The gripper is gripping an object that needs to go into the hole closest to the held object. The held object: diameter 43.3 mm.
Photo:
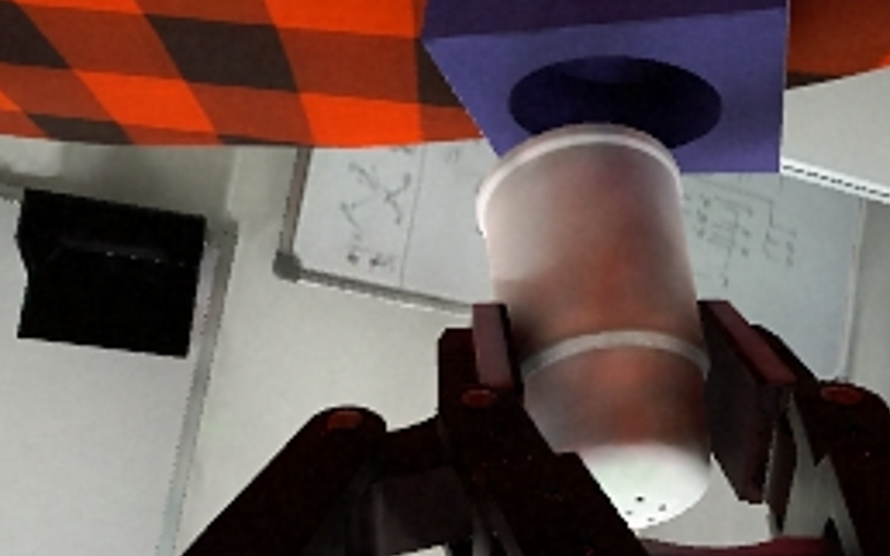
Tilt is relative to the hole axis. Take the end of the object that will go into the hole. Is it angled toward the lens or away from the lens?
Away from the lens

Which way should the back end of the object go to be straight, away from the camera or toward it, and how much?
Away from the camera, 22 degrees.

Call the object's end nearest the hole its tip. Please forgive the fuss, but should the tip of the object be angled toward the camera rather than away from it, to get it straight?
Yes

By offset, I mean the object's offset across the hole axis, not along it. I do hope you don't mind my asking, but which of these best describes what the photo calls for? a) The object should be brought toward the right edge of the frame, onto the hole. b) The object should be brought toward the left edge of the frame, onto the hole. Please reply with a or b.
a

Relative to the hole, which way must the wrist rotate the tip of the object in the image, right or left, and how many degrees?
Right, 12 degrees

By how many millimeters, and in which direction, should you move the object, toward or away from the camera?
3 mm toward the camera

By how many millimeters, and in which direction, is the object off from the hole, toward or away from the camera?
3 mm away from the camera
